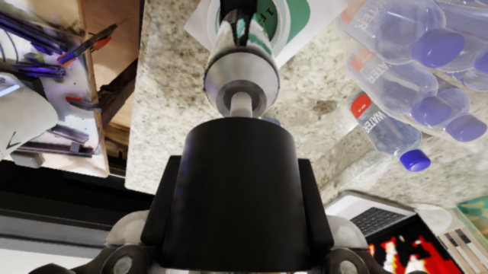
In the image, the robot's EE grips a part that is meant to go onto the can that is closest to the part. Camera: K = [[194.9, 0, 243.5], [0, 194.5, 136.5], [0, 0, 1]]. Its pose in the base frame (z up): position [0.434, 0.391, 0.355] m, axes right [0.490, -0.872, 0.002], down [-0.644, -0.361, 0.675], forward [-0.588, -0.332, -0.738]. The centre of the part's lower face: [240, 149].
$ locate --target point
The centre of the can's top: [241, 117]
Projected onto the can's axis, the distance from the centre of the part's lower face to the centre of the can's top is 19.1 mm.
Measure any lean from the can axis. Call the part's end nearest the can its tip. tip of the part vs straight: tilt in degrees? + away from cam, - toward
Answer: -16°
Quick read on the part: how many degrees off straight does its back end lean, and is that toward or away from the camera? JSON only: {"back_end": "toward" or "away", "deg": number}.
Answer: {"back_end": "away", "deg": 16}
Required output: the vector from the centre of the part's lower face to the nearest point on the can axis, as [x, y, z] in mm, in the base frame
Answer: [4.1, 1.9, 0.0]
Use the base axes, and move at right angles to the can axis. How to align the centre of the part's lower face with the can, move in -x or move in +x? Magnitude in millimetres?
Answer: +x, 4.1 mm
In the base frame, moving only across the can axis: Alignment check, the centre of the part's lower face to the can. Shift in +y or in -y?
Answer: +y
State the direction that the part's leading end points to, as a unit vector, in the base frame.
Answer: [0.25, 0.11, -0.96]
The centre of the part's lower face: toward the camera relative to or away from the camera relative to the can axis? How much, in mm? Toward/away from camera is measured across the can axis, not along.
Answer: Away, 4.5 mm
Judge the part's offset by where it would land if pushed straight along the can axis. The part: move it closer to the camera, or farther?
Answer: Closer
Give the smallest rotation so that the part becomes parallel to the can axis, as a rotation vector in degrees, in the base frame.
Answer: [-7, 14, 0]
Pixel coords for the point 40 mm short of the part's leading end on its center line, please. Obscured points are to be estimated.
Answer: [237, 243]
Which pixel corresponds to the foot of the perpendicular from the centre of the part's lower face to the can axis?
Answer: [240, 142]
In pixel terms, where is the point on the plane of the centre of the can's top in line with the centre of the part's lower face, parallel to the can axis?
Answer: [240, 124]
